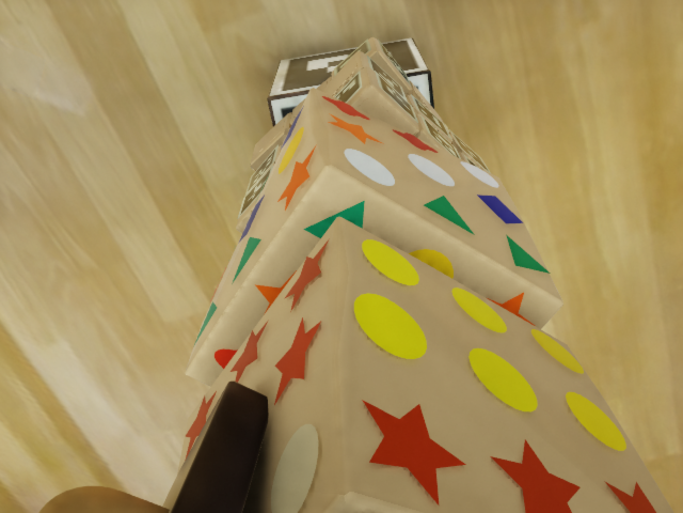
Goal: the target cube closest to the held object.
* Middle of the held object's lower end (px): (375, 379)
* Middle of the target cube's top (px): (368, 344)
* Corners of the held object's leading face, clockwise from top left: (336, 210), (570, 340), (403, 501), (186, 416)
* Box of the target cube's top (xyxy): [181, 163, 567, 480]
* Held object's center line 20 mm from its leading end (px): (388, 458)
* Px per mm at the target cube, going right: 4.9
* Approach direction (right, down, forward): [-0.01, -0.49, 0.87]
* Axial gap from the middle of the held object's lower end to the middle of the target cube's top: 4.8 mm
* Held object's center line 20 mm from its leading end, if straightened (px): (381, 454)
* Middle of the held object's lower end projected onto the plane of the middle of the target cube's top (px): (374, 364)

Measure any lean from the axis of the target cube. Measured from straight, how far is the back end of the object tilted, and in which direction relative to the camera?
3.1°, away from the camera

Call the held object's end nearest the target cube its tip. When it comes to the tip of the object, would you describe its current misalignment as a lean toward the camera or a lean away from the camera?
Toward

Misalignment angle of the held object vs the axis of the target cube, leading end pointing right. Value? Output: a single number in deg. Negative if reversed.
-3.2

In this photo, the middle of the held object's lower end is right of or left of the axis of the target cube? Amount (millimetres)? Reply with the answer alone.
0.8 mm right

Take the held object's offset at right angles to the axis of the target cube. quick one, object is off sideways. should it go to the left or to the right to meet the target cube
to the left

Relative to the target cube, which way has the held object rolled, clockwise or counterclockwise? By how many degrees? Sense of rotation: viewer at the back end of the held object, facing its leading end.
1.1° clockwise

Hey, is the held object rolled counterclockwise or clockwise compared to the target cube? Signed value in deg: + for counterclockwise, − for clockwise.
-1.1

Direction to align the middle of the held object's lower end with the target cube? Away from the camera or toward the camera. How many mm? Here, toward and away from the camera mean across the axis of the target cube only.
5.2 mm toward
